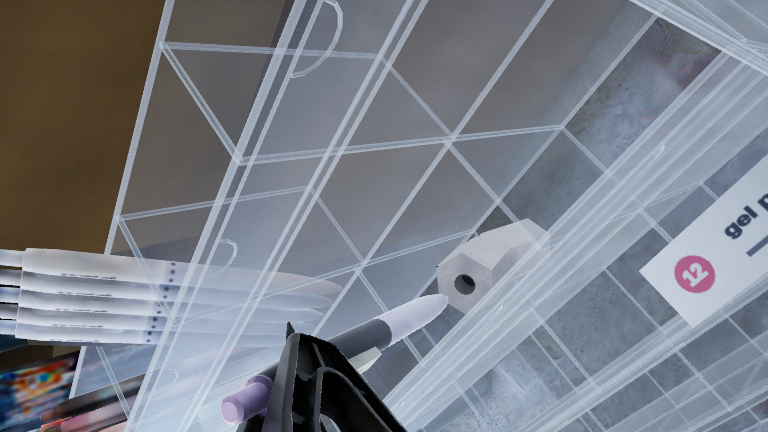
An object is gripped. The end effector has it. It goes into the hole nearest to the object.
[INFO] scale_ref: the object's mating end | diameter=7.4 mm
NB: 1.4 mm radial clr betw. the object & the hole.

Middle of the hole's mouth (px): (464, 284)
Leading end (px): (445, 298)
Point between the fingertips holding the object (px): (294, 365)
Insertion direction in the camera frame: [0.45, -0.26, 0.86]
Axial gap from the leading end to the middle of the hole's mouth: 13.0 mm
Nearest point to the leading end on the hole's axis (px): (455, 295)
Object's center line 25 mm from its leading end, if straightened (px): (423, 322)
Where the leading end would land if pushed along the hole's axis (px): (455, 287)
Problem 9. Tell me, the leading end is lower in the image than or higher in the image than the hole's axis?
Lower
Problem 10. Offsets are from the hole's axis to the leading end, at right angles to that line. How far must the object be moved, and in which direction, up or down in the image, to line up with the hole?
2.6 mm up
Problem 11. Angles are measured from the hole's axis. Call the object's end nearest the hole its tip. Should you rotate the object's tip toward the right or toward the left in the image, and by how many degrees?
Toward the right, 2°
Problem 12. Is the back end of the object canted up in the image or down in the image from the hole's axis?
Up
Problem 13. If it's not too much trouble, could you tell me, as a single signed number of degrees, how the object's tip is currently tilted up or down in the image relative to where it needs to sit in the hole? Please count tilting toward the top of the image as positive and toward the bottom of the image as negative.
-14°
